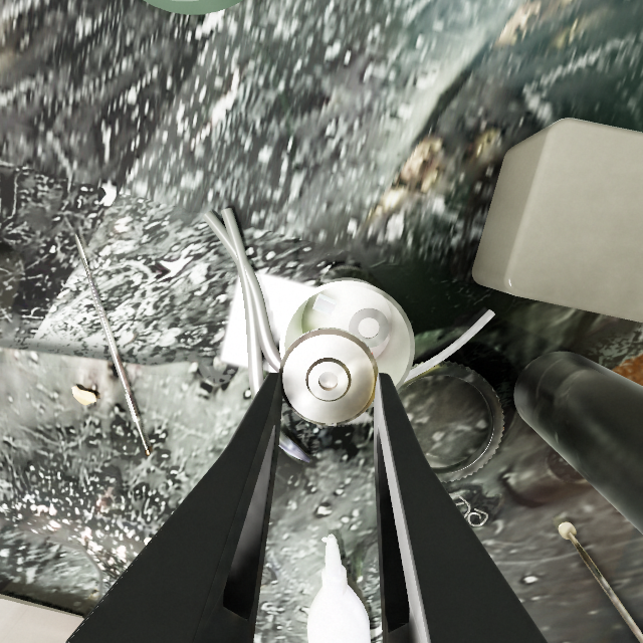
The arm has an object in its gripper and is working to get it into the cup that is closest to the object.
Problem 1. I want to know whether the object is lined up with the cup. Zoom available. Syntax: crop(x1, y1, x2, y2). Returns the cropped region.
crop(220, 210, 500, 490)
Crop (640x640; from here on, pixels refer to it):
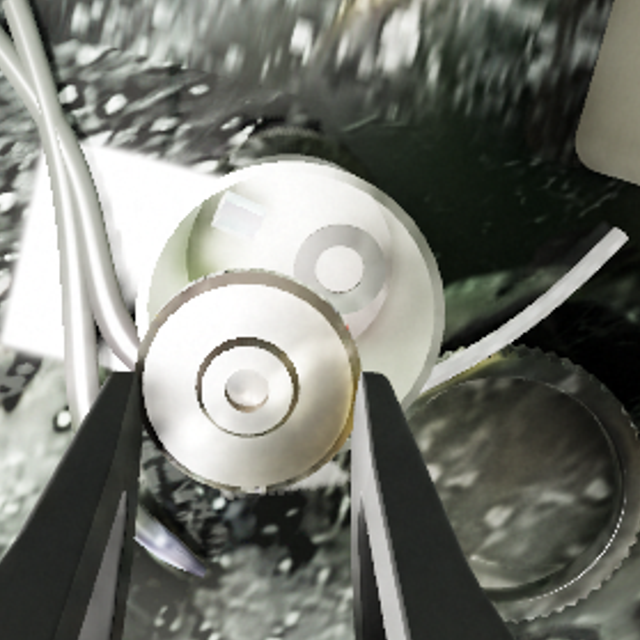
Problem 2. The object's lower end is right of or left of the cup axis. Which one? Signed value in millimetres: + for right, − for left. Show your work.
Leading end at [248, 375], cup at [289, 316]
Gap along the axis ≈ 52.5 mm
Pushed straight in, it lands at [259, 291]
Its miss has a component of 29.9 px left
Scale that way ≈ 5.14 px/mm
Offset = 29.9 / 5.14 = 5.8 mm
Answer: -5.8
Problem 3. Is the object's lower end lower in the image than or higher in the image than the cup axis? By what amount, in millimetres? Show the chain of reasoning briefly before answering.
Leading end at [248, 375], cup at [289, 316]
Gap along the axis ≈ 52.5 mm
Pushed straight in, it lands at [259, 291]
Its miss has a component of 24.5 px up in the image
Scale that way ≈ 5.0 px/mm
Offset = 24.5 / 5.0 = 4.9 mm
Answer: higher, 4.9 mm
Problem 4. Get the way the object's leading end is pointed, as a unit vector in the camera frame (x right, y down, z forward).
[0.05, -0.16, 0.99]
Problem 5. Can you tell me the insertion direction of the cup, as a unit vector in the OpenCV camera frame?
[0.06, -0.19, 0.98]
